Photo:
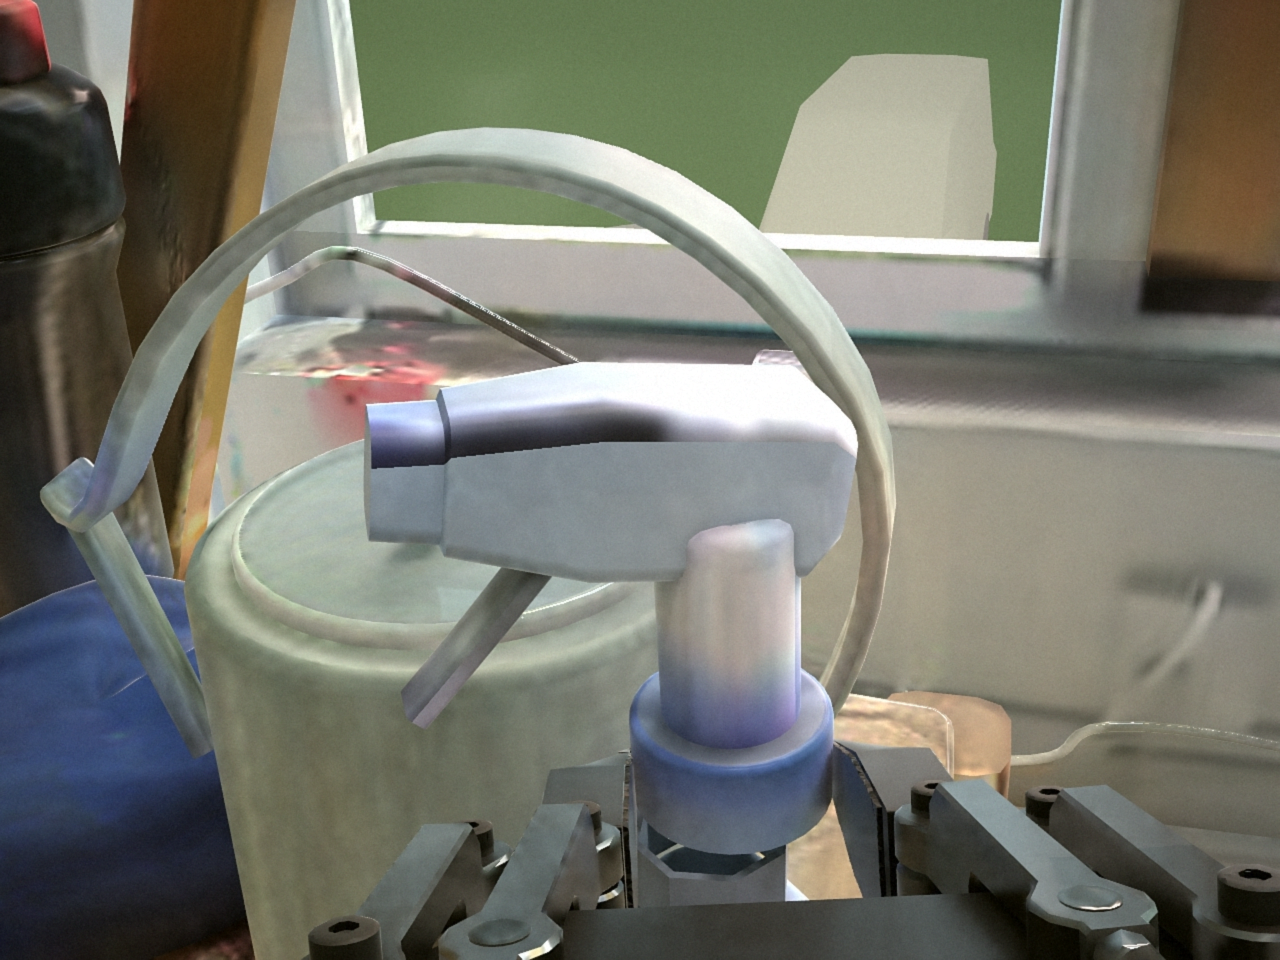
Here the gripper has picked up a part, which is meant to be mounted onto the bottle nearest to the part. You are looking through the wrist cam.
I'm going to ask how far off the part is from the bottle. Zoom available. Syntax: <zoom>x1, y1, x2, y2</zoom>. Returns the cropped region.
<zoom>330, 270, 1020, 960</zoom>
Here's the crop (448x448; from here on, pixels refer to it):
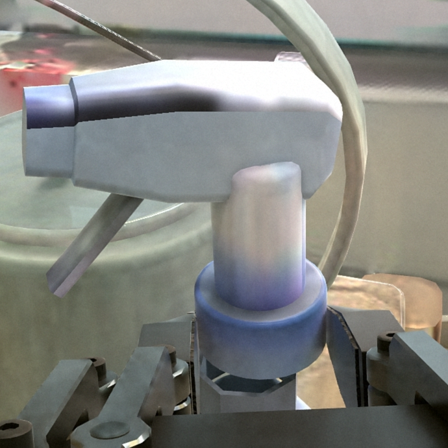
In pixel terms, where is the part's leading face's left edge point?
[197, 335]
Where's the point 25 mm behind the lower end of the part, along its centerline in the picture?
[259, 251]
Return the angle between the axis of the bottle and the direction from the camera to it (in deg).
49.5
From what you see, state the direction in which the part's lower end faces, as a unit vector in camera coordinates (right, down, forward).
[0.05, 0.89, 0.45]
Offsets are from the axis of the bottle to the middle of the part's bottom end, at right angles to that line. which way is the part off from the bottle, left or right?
right
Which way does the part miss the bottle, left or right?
right
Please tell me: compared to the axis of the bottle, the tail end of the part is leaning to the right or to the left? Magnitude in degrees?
1.0 degrees left
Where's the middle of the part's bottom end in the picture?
[261, 334]
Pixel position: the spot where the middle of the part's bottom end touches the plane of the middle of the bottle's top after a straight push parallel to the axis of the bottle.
[261, 354]
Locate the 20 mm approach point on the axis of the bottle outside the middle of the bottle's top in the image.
[245, 296]
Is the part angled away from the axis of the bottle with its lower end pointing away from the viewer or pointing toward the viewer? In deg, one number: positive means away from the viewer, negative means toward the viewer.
0.7
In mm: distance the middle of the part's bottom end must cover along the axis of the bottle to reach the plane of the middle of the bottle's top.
6.4 mm
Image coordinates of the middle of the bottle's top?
[246, 361]
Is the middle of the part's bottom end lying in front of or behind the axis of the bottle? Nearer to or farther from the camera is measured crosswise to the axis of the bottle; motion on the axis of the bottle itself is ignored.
behind
